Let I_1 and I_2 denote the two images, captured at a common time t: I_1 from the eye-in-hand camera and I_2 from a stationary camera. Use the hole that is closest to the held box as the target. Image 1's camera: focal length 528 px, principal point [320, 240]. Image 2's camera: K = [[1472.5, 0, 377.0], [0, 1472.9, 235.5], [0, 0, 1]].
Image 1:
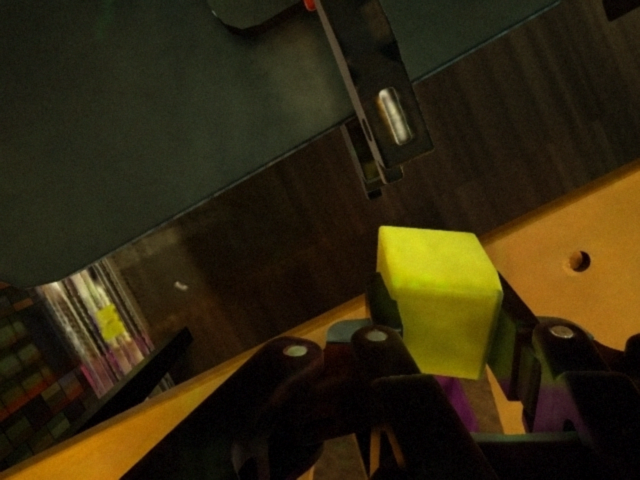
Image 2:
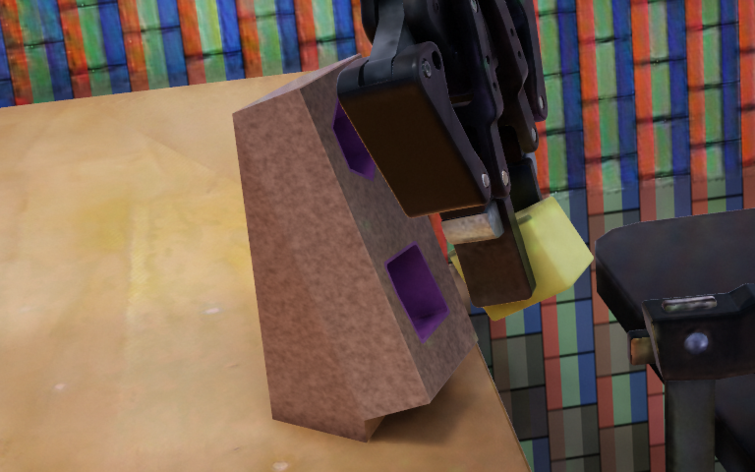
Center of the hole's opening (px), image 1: [419, 405]
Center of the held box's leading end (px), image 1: [424, 342]
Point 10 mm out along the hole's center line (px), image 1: [420, 382]
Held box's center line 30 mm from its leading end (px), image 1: [434, 267]
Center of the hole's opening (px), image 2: [417, 288]
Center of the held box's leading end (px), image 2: [481, 274]
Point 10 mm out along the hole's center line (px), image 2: [442, 281]
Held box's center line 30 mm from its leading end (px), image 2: [552, 241]
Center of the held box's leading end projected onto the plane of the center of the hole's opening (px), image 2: [419, 293]
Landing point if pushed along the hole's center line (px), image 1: [419, 401]
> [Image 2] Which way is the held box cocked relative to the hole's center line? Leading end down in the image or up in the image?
Down
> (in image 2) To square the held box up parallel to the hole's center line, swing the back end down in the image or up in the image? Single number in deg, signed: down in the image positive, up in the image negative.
7
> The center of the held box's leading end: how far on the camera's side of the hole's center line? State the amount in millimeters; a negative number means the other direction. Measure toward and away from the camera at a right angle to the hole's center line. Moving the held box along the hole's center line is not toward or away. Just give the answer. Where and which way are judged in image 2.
-0.2
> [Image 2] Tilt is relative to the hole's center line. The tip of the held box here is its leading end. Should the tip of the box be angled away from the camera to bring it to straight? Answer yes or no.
no
